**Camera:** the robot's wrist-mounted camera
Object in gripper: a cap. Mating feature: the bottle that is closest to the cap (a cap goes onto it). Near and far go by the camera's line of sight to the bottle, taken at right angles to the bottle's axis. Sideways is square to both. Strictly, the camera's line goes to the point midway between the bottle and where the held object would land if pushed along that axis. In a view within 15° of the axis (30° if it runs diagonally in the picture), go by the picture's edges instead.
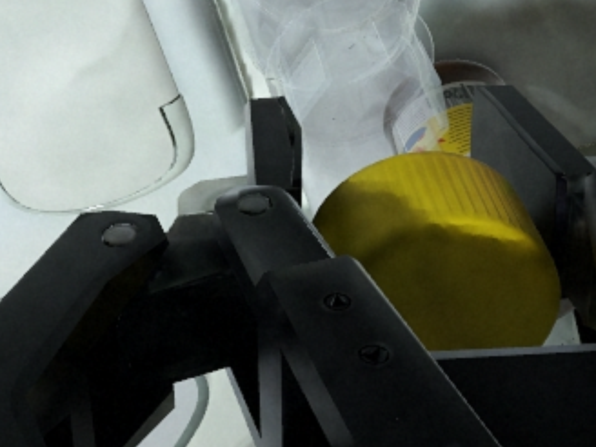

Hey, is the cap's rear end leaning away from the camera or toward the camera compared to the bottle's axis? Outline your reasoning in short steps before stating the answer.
If it were straight, the cap would be seen about 50° from end-on
It's seen about 41° from end-on
Its rear end leans 50 - 41 = 9° toward the camera, so its leading end points away from the camera
=> toward

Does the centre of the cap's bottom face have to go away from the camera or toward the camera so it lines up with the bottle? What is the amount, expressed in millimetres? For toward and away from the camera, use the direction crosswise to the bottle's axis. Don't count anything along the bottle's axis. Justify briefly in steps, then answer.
Leading end at (414, 241), bottle at (371, 126)
Gap along the axis ≈ 26.8 mm
Pushed straight on, it lands at (374, 132)
Its miss has a component of 6.7 px away from the camera
Scale that way ≈ 4.08 px/mm
Offset = 6.7 / 4.08 = 1.6 mm
=> toward, 1.6 mm

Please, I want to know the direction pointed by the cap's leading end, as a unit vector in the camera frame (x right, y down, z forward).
[-0.02, -0.45, 0.89]

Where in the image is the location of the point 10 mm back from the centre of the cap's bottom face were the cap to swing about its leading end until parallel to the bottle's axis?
(433, 292)
